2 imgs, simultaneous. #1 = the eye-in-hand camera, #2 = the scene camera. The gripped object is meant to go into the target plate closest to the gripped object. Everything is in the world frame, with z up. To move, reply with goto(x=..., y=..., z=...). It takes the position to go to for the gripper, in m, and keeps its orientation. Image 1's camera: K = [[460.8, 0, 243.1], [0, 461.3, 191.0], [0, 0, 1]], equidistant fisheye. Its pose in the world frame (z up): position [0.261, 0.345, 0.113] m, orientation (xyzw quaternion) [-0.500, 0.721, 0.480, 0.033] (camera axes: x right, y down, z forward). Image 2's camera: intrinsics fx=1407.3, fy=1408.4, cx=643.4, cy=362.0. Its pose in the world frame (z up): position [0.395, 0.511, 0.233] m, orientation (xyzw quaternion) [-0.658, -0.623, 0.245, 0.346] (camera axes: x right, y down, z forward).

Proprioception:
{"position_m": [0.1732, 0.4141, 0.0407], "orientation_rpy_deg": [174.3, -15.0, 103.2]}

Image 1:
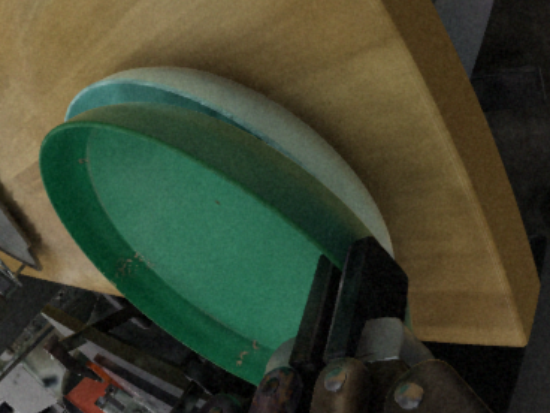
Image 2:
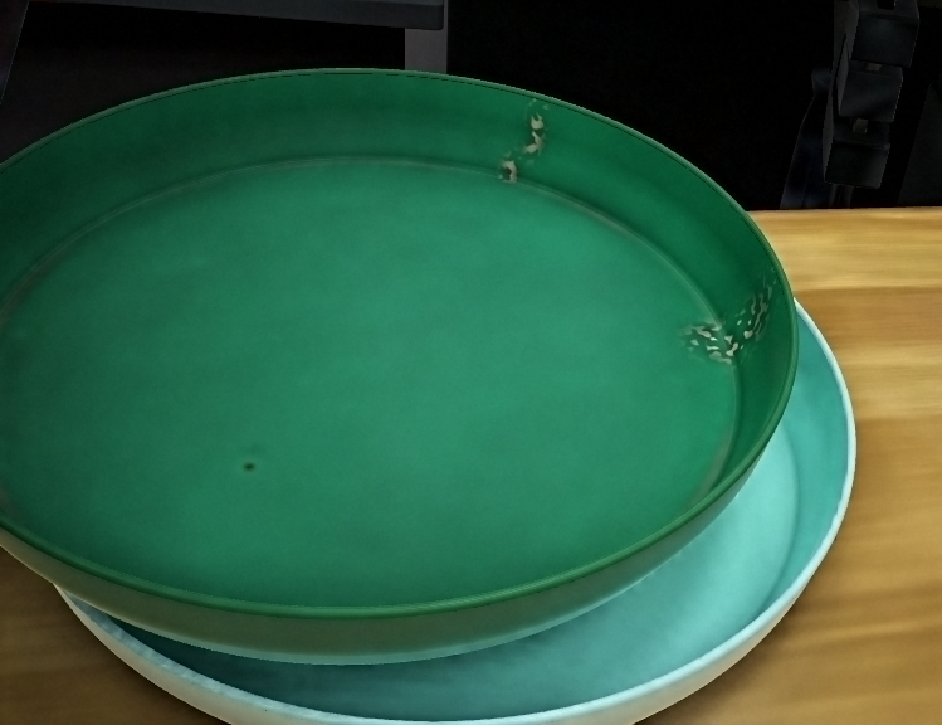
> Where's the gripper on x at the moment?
0.1732 m

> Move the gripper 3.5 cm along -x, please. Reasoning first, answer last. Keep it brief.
Now at [0.1732, 0.4141, 0.0407]
Move by [-0.0350, 0.0000, 0.0000]
x: 0.1732 - 0.0350 = 0.1382
y: 0.4141 + 0.0000 = 0.4141
z: 0.0407 + 0.0000 = 0.0407
Answer: goto(x=0.1382, y=0.4141, z=0.0407)

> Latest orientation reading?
[174.3, -15.0, 103.2]
